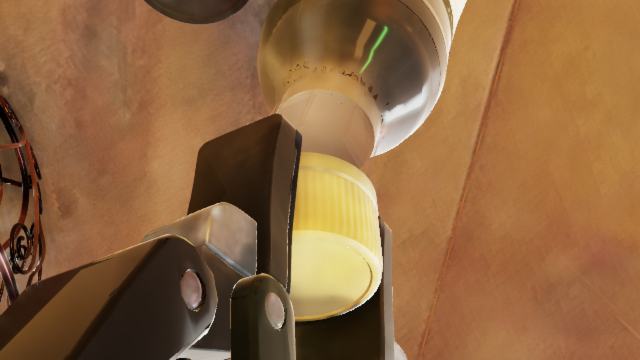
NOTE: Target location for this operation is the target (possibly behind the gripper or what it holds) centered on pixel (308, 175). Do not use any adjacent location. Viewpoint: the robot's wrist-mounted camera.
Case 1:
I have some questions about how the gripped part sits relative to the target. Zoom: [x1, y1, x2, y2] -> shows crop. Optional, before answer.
[140, 60, 390, 310]
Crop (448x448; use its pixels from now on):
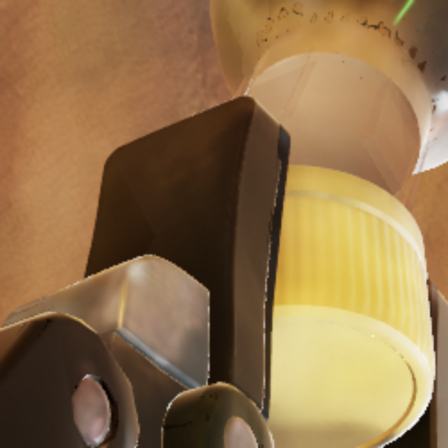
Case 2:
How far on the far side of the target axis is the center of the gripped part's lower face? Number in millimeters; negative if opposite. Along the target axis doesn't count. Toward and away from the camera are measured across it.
2
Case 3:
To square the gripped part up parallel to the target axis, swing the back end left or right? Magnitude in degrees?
16 degrees left
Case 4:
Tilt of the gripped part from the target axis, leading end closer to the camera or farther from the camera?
Closer
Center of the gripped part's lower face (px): (285,260)
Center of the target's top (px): (302,207)
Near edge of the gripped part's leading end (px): (326,166)
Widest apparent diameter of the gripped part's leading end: 277 px
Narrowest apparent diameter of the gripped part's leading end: 177 px
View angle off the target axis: 36 degrees
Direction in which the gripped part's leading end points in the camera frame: [-0.03, -0.73, 0.68]
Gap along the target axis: 8 mm
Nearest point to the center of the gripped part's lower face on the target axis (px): (288,245)
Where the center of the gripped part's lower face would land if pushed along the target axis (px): (299,222)
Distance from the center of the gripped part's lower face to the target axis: 2 mm
